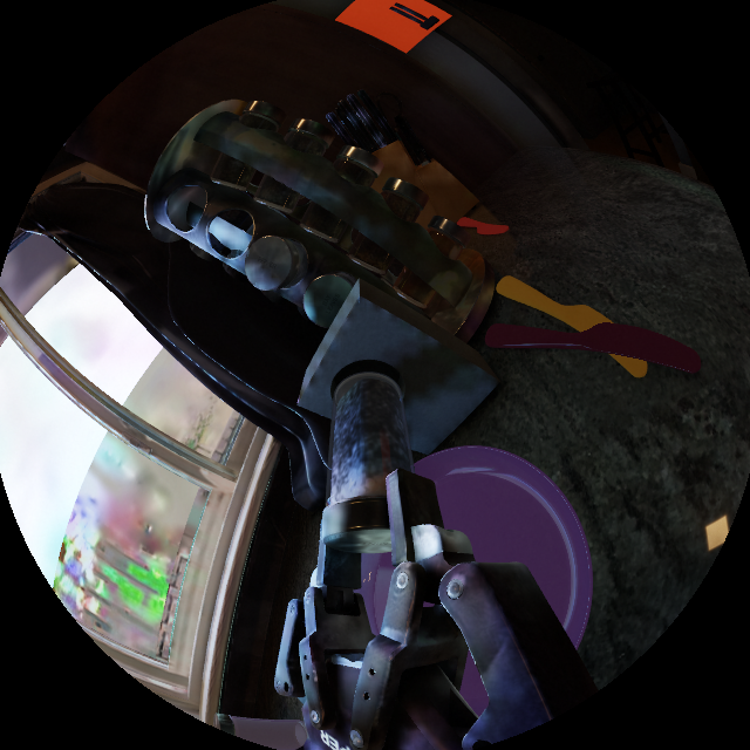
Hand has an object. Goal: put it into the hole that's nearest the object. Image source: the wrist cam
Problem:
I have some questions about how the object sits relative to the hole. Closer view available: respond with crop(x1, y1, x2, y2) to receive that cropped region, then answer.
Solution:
crop(200, 290, 500, 590)
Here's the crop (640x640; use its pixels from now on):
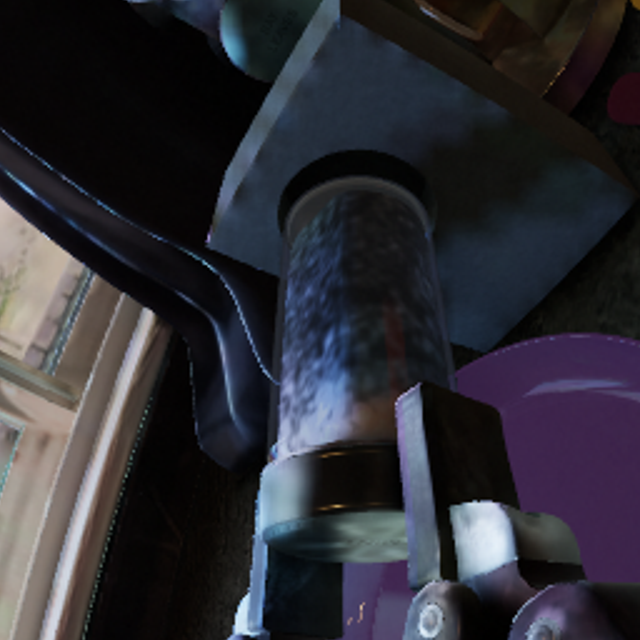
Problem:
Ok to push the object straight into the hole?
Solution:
Not yet. Swing the object's rear end 6° toward the camera, pivoting on its leading end. Then push it straight in.
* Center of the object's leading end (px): x=357, y=227
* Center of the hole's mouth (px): x=357, y=218
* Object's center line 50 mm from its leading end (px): x=363, y=372
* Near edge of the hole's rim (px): x=352, y=149
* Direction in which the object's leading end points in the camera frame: [-0.05, -0.63, 0.77]
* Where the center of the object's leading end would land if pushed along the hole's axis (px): x=356, y=218
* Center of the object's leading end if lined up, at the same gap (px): x=358, y=227
